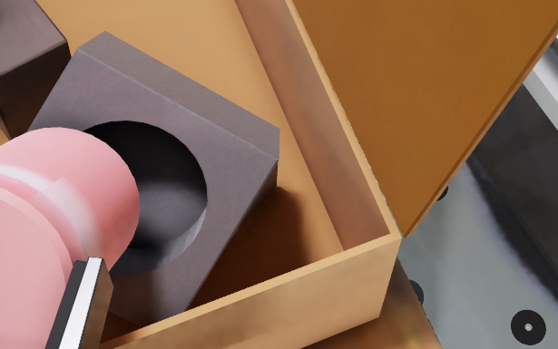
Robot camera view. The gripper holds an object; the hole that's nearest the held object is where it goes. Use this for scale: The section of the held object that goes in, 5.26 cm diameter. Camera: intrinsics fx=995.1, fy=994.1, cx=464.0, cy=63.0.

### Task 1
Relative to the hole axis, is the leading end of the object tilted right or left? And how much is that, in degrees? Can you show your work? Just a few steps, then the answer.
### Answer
Leading end at [60, 204]
30 mm back along its center line: [24, 234]
If it were straight, that would be at [38, 232]
The difference has a component of 13.9 px left
At about 3.53 px/mm, that's 13.9 / 3.53 = 3.9 mm
Its tail end leans asin(3.9 / 30) = 7° that way, so its leading end points right
Answer: 7 deg right

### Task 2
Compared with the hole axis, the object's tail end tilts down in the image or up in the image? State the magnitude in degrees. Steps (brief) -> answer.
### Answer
Leading end at [60, 204]
30 mm back along its center line: [24, 234]
If it were straight, that would be at [38, 232]
The difference has a component of 1.9 px down in the image
At about 3.22 px/mm, that's 1.9 / 3.22 = 0.6 mm
Its tail end leans asin(0.6 / 30) = 1° that way, so its leading end points up in the image
Answer: 1 deg down

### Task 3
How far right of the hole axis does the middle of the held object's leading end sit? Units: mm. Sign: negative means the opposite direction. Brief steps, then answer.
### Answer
Leading end at [60, 204], hole at [125, 198]
Gap along the axis ≈ 4.5 mm
Pushed straight in, it lands at [63, 200]
Its miss has a component of 62.2 px left
Scale that way ≈ 3.12 px/mm
Offset = 62.2 / 3.12 = 19.9 mm
Answer: -19.9
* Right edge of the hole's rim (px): [207, 194]
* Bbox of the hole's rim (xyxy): [41, 121, 206, 274]
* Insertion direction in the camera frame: [-0.18, -0.14, 0.97]
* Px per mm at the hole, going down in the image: 2.9
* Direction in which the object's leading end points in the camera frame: [-0.05, -0.16, 0.99]
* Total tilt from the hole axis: 8 deg
